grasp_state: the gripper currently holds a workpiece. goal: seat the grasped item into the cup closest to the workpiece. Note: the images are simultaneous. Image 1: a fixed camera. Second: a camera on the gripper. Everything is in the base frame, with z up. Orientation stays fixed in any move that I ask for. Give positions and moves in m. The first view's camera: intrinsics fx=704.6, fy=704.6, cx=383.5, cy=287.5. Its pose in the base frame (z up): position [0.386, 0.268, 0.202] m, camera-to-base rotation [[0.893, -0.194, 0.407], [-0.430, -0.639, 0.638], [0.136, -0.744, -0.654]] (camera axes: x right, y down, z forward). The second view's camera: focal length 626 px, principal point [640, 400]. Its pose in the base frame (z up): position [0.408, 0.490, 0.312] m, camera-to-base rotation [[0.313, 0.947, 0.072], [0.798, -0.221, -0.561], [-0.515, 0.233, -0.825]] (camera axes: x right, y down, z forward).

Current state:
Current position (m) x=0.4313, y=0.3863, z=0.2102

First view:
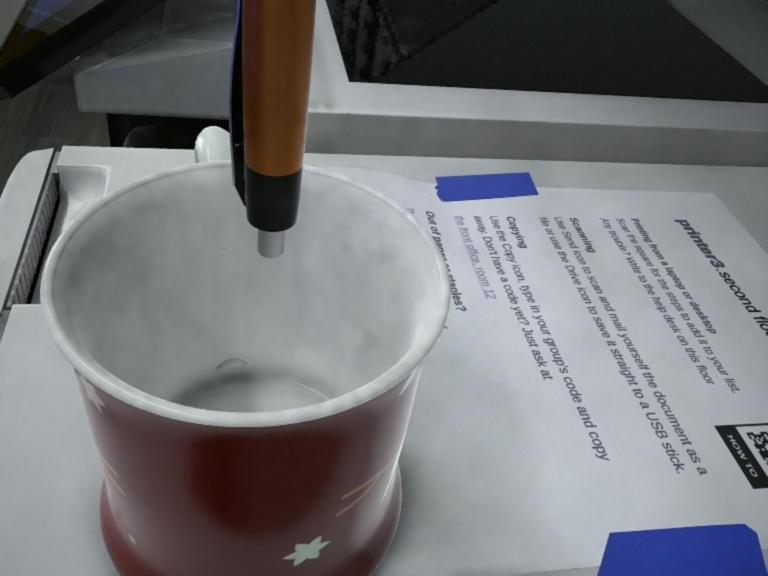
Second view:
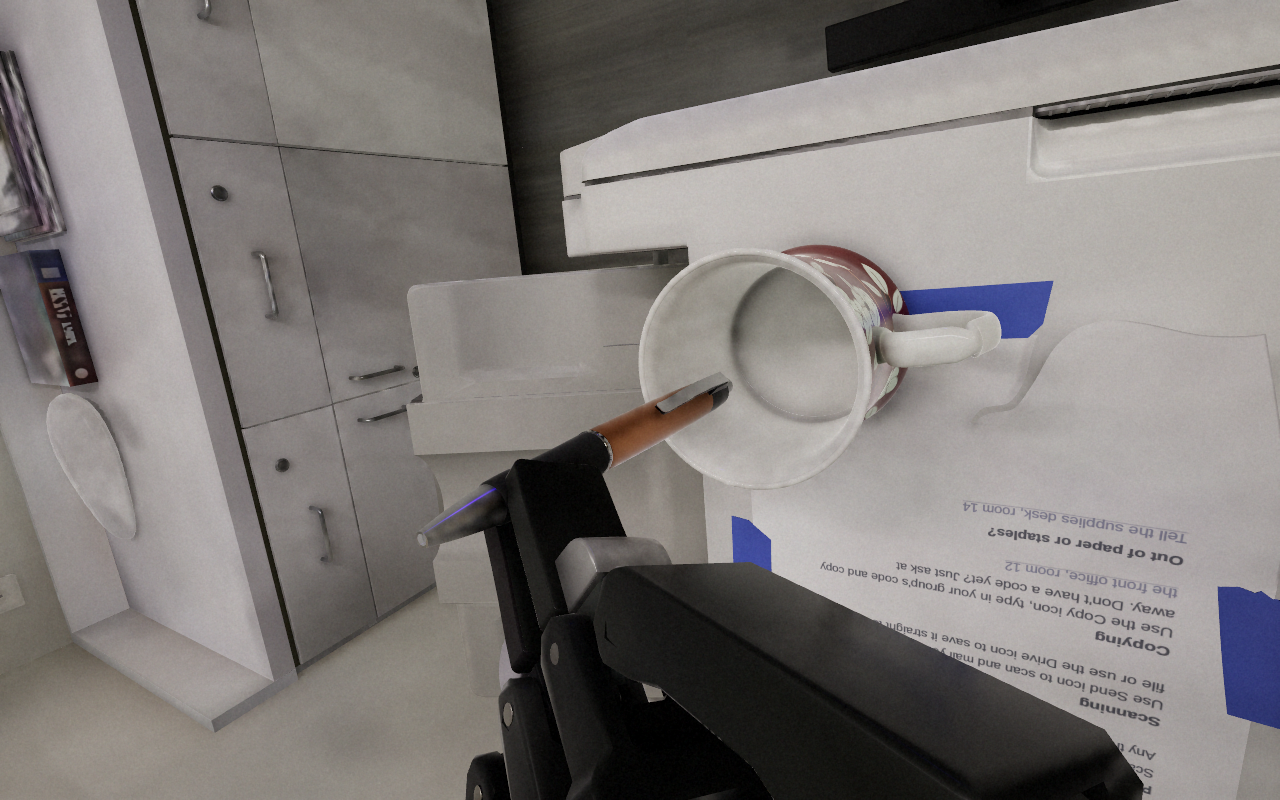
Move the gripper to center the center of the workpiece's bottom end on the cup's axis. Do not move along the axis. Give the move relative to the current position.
x=-0.0023, y=0.0050, z=0.0000

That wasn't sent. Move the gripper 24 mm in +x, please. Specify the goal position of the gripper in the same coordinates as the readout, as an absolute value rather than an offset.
x=0.4553, y=0.3863, z=0.2102
